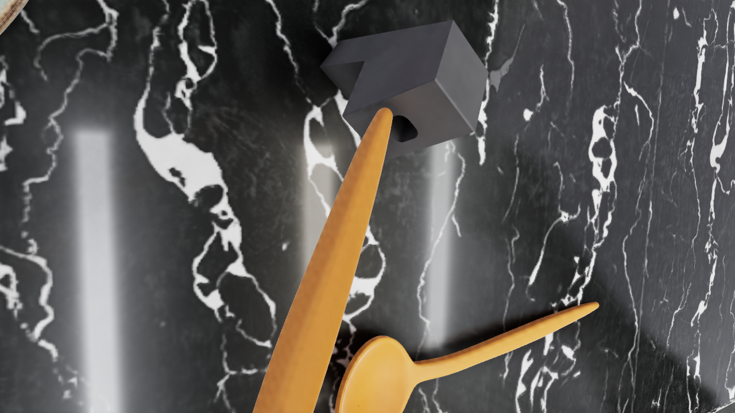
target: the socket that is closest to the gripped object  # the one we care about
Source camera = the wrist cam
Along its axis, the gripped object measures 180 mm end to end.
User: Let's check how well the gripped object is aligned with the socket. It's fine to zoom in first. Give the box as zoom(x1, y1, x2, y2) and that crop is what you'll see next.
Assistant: zoom(320, 50, 500, 230)
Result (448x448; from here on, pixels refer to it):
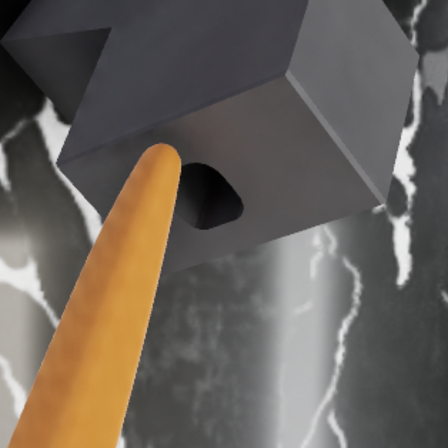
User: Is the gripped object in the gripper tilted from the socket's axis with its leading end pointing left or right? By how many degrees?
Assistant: 1° left
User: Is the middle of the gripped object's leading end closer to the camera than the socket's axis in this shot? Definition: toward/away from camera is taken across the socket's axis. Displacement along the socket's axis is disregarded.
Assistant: yes
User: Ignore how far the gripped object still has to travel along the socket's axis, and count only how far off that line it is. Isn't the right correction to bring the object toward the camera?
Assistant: No
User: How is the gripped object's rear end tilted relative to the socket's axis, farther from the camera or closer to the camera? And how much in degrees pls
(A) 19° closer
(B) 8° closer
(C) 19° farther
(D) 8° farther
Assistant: B
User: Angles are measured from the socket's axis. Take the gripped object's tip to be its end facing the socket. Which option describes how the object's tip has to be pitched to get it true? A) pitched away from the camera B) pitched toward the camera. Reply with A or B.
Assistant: B
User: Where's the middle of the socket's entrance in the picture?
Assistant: (198, 197)
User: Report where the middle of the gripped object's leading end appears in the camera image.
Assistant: (165, 151)
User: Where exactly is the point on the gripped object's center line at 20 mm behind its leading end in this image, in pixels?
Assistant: (125, 270)
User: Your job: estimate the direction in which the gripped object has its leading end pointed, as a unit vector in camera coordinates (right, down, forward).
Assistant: [0.22, -0.69, 0.69]
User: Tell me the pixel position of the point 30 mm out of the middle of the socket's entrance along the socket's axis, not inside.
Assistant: (129, 406)
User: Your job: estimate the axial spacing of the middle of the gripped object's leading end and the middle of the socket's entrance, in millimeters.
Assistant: 2.1
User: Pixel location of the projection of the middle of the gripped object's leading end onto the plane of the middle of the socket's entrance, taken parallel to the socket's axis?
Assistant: (170, 137)
